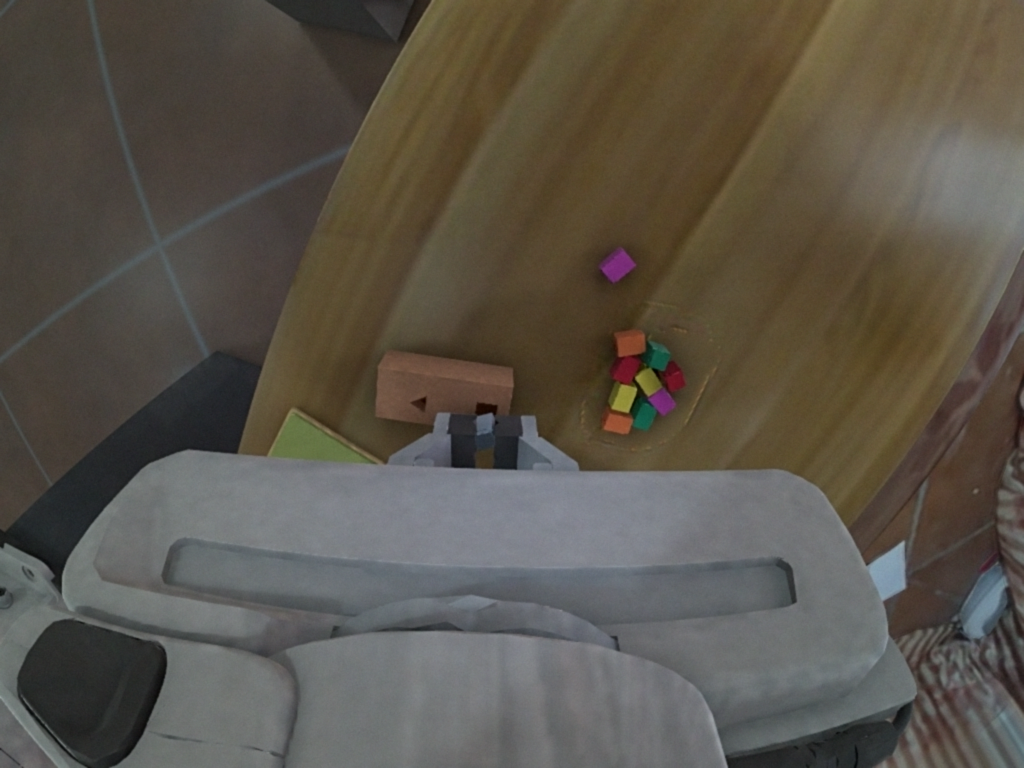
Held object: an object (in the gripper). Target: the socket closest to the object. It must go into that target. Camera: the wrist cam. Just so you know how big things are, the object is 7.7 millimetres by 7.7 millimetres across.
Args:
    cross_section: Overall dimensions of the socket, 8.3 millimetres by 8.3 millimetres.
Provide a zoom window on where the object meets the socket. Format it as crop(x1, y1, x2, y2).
crop(450, 380, 550, 480)
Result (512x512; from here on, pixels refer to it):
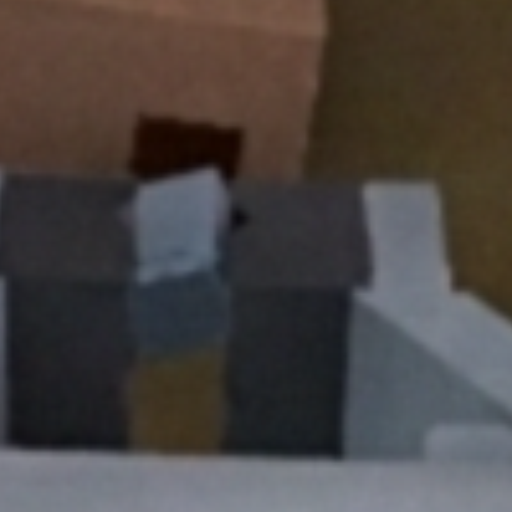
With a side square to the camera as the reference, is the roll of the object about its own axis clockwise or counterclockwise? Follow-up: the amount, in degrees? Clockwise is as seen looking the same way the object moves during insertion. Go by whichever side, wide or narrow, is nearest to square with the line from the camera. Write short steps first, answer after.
Across its leading end, its midline runs from (133, 231) to (232, 206)
Square to the camera, that would run from (130, 216) to (235, 221)
So it's rolled about 21° counterclockwise
Answer: 21° counterclockwise
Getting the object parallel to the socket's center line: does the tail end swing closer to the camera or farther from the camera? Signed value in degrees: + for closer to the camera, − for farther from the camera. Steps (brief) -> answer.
If it were straight, the object would be seen about 28° from end-on
It's seen about 36° from end-on
Its tail end leans 36 - 28 = 8° farther from the camera, so its leading end points closer to the camera
Answer: 8
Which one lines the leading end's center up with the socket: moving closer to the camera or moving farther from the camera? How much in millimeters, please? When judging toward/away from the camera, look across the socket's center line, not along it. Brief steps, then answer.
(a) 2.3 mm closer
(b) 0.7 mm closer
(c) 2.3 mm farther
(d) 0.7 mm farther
Leading end at (182, 219), socket at (185, 172)
Gap along the axis ≈ 3.0 mm
Pushed straight in, it lands at (184, 199)
Its miss has a component of 27.4 px farther from the camera
Scale that way ≈ 11.96 px/mm
Offset = 27.4 / 11.96 = 2.3 mm
Answer: a
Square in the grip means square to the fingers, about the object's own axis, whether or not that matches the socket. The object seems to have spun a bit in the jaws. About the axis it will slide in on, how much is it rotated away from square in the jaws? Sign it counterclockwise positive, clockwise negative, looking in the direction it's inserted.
19°
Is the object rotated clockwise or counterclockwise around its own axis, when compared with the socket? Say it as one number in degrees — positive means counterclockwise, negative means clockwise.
26
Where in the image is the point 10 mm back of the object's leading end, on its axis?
(178, 302)
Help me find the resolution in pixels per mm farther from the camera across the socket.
12.0
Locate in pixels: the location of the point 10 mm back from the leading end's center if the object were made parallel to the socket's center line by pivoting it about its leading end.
(178, 285)
